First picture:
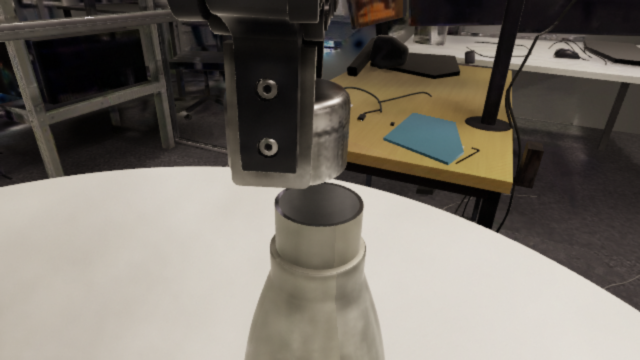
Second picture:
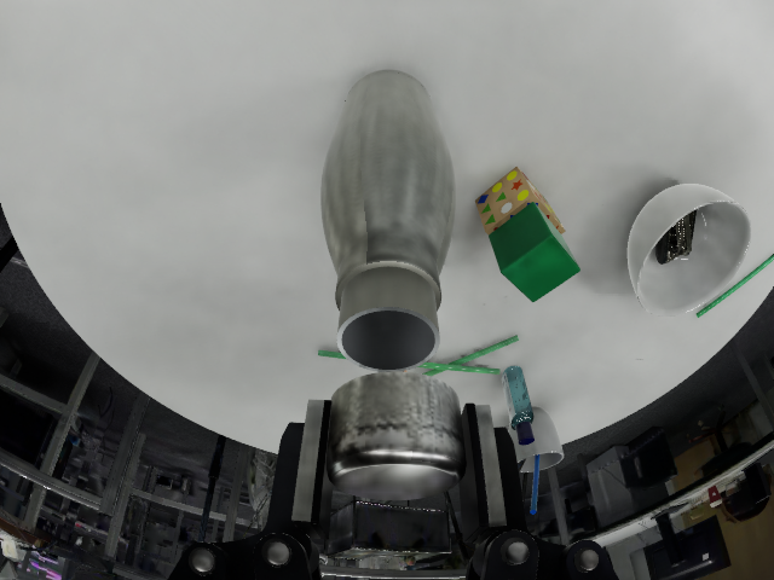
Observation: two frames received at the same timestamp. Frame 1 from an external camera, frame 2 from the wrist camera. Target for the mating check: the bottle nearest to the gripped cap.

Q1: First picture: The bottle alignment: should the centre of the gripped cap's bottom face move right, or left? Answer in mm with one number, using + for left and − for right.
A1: -10.9
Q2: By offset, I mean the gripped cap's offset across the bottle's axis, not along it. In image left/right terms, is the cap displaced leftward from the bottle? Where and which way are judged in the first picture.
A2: Yes
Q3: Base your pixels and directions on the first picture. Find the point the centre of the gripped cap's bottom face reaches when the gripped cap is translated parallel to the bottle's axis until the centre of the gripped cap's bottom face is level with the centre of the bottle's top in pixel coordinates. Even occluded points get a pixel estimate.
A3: (288, 203)
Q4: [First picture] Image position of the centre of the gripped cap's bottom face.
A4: (288, 163)
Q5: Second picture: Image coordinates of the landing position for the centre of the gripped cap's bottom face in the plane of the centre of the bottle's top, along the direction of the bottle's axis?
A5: (394, 363)
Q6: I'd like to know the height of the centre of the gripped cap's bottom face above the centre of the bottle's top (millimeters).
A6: 15.5 mm
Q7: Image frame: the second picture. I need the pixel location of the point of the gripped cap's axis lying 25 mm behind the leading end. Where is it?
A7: (395, 480)
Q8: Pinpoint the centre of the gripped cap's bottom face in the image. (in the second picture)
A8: (394, 404)
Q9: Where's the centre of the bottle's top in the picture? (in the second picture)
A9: (388, 343)
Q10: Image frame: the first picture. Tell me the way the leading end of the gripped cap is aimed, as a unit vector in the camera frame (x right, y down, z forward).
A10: [-0.04, 0.89, 0.45]
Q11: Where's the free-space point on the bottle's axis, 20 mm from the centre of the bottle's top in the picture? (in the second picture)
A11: (388, 398)
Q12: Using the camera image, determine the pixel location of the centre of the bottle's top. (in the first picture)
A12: (319, 201)
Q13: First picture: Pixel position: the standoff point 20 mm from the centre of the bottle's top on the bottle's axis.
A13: (320, 150)
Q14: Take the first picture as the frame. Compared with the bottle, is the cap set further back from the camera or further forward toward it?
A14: Further forward
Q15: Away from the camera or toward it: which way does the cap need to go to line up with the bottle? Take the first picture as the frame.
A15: away
